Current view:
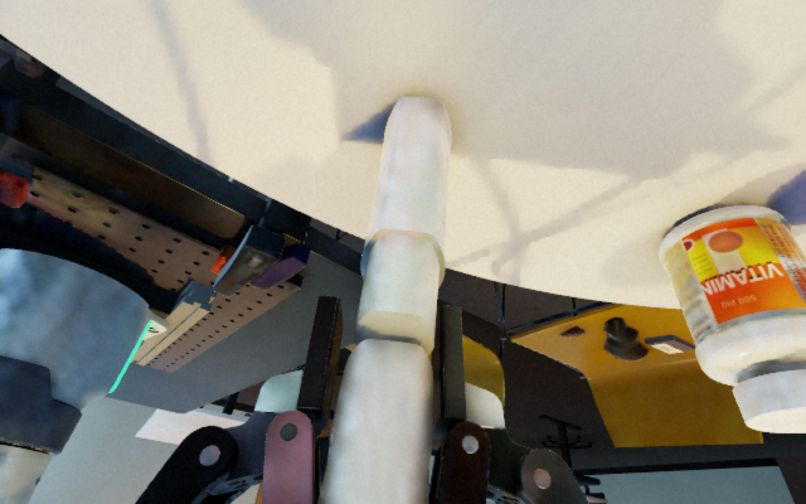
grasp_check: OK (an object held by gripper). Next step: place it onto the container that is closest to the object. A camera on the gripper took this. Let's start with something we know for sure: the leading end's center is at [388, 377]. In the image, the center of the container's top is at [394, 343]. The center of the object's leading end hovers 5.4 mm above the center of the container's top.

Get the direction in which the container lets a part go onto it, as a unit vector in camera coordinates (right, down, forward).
[0.09, -0.80, 0.60]

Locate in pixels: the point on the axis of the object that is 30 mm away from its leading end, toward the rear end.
[376, 480]

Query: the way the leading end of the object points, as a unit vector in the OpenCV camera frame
[0.08, -0.70, 0.70]

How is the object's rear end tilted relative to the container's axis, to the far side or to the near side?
Near side

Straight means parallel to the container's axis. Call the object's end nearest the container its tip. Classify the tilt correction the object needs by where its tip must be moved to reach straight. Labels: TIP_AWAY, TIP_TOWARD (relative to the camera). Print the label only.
TIP_TOWARD

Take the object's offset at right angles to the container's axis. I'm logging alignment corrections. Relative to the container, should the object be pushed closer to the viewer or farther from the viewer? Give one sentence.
It should be pushed closer to the viewer.

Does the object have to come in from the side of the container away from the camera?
Yes

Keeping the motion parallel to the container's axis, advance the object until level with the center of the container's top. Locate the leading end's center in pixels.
[390, 362]

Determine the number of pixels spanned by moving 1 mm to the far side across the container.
1.3

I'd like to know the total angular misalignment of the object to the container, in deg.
8 degrees

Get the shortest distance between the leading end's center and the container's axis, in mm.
16 mm
